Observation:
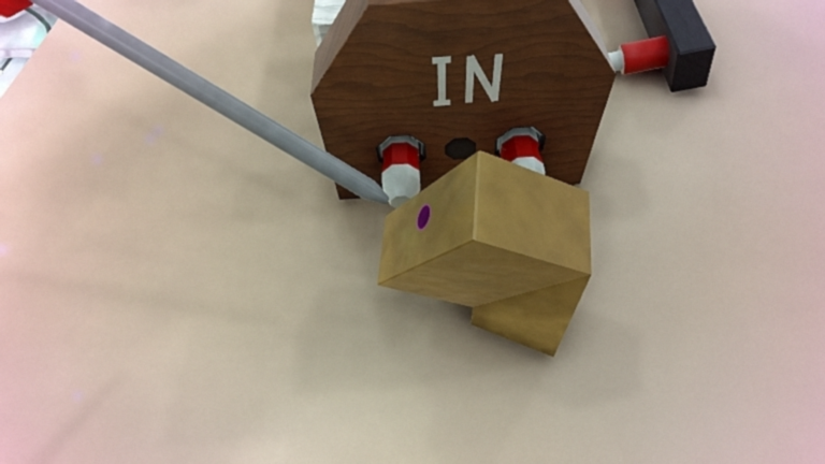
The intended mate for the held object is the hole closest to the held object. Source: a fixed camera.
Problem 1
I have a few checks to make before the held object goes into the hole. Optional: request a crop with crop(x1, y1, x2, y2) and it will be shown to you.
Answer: crop(270, 90, 460, 280)
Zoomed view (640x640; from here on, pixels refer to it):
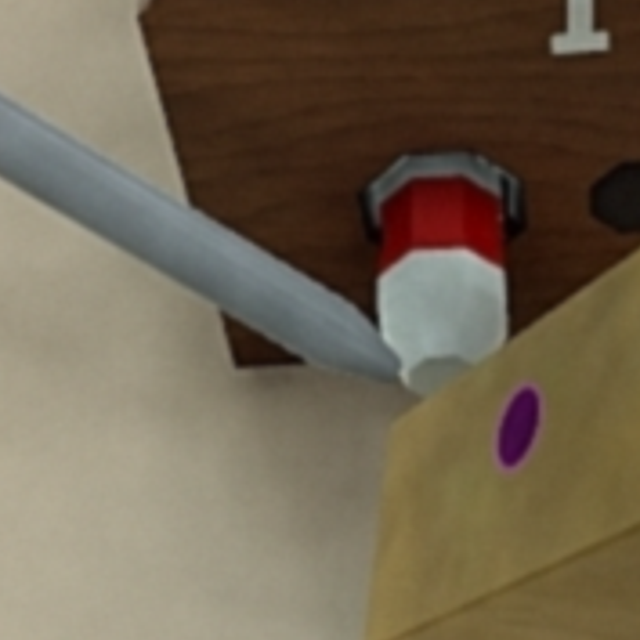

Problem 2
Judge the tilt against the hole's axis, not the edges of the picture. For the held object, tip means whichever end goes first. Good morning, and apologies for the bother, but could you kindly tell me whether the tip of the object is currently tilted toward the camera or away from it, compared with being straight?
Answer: Toward

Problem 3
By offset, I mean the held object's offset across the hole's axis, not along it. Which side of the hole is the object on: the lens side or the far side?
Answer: the far side

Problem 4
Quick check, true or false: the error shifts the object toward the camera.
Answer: False

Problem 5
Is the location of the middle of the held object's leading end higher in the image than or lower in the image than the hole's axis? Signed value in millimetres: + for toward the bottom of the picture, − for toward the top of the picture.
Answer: -1

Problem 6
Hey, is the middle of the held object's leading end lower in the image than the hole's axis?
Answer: No

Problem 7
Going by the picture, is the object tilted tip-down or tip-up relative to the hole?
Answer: tip-down

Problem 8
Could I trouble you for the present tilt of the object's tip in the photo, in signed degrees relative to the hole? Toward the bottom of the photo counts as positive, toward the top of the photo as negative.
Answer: +13.8°
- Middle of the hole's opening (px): [518, 427]
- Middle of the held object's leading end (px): [397, 373]
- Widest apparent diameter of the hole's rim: 82 px
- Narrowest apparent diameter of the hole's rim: 34 px
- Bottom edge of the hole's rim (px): [506, 466]
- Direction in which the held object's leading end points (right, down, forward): [0.85, 0.50, 0.19]
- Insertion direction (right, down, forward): [0.88, 0.25, 0.41]
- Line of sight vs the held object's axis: 83.3°
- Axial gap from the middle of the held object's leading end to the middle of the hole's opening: 9 mm
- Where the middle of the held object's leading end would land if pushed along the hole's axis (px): [489, 401]
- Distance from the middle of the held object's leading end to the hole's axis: 7 mm
